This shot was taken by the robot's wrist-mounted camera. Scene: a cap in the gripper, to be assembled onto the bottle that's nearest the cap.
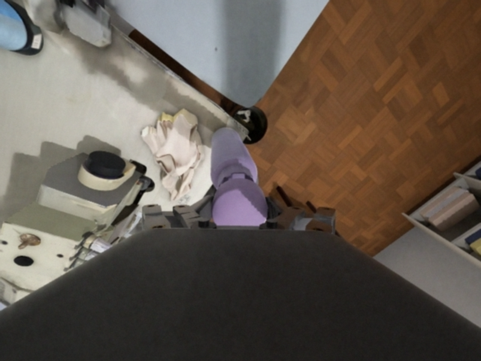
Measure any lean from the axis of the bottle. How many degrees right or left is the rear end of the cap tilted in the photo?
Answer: 6° left.
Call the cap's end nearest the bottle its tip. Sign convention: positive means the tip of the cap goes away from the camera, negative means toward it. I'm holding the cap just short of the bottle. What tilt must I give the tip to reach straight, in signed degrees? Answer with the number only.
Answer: -8
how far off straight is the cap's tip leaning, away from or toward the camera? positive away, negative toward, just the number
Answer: +8°
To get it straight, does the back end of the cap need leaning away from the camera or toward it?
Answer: Away from the camera
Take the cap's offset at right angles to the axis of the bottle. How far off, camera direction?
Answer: 2.8 mm too close to the camera.
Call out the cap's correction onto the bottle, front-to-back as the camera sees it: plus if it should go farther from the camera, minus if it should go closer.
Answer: +2.8 mm
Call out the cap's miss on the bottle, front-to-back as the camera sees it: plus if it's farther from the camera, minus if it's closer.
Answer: -2.8 mm
